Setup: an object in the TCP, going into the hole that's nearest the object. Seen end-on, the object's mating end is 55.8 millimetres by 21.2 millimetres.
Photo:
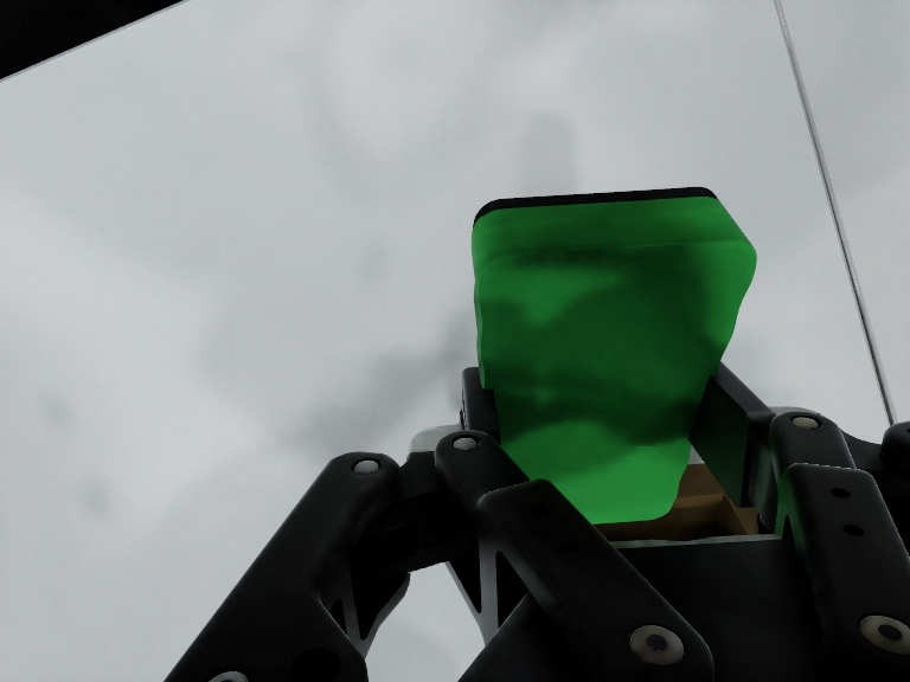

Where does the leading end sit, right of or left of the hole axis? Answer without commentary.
left
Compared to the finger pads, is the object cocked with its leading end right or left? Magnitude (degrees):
0°
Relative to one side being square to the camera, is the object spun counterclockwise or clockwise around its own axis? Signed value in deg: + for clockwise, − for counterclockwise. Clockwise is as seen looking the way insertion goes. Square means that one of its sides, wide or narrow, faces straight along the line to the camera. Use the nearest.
-16
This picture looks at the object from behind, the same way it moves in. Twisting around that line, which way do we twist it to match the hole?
Counterclockwise.
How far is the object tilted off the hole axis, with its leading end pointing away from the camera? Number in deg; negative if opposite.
7
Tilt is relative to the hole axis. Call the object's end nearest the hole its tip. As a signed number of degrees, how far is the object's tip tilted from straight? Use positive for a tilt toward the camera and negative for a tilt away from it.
-7°
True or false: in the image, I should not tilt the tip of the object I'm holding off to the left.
True
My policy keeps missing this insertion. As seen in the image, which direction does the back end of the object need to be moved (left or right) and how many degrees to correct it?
Left, 3 degrees
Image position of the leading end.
(571, 496)
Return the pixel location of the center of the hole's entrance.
(652, 528)
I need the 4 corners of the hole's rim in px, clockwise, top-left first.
(558, 509), (725, 492), (754, 548), (572, 566)
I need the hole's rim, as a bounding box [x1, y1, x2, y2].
[558, 492, 754, 566]
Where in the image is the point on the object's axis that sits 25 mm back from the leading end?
(578, 448)
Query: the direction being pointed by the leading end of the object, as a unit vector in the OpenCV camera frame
[0.05, 0.72, 0.70]
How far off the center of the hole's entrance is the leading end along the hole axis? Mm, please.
13.3 mm
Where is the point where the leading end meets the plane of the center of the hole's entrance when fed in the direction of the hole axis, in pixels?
(570, 523)
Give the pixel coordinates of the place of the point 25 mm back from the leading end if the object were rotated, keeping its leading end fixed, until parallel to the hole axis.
(575, 439)
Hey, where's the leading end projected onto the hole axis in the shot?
(657, 500)
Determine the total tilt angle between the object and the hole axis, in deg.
8
